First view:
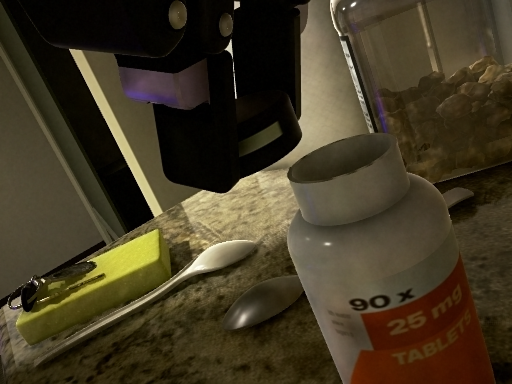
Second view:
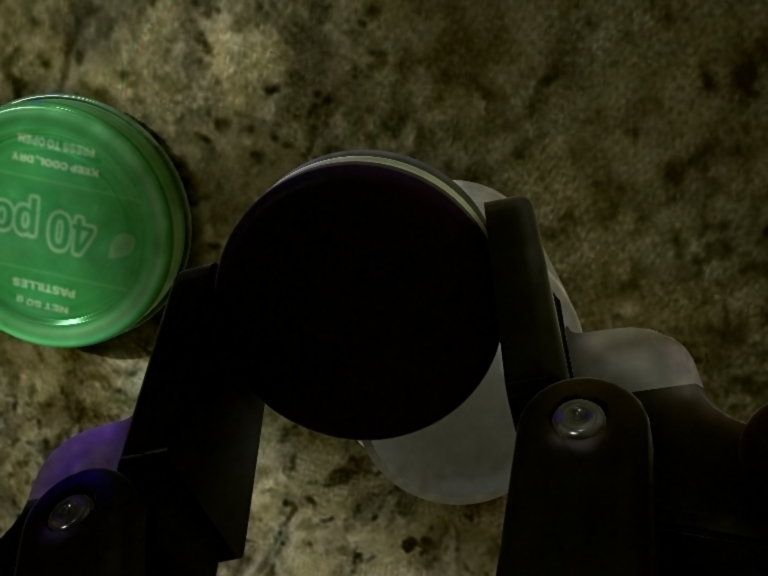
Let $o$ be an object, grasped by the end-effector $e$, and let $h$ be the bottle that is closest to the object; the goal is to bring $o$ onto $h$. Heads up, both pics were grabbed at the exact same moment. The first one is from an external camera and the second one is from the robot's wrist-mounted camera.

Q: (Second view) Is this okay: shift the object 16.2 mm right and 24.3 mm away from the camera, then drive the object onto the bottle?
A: Not yet. Swing the object's back end 2.8° towards the camera, pivoting on its leading end. Then make that move, and guide it straight on.
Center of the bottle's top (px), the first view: [340, 156]
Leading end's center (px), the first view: [243, 155]
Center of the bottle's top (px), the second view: [456, 415]
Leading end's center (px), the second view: [368, 281]
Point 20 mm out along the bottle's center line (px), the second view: [458, 472]
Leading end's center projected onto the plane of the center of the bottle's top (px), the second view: [373, 266]
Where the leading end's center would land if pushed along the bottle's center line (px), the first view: [253, 181]
